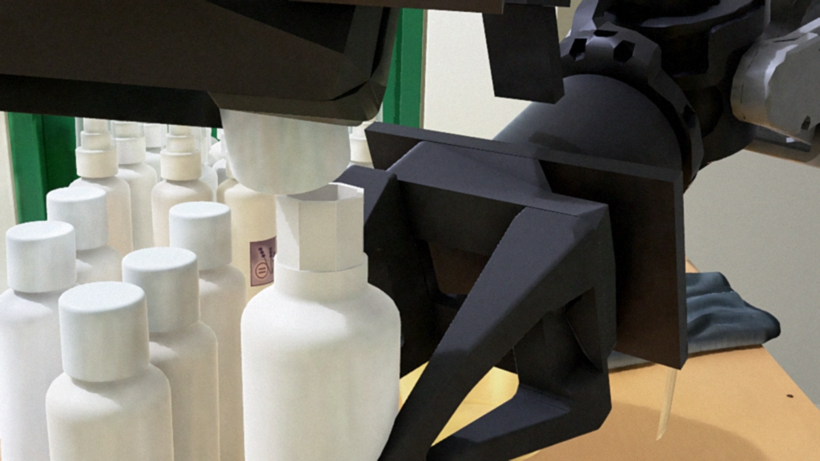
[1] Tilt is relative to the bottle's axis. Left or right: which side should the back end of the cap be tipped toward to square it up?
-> Right
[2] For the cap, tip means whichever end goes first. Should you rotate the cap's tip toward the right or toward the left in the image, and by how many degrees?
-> Toward the left, 6°
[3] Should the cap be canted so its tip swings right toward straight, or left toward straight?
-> Left
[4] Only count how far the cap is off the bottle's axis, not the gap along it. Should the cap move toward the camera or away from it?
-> away
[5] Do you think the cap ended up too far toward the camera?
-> Yes
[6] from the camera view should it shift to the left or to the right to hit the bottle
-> to the right
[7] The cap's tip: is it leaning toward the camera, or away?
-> away
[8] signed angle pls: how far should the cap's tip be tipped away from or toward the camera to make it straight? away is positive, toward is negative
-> -22°
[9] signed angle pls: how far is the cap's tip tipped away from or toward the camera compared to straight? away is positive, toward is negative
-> +22°
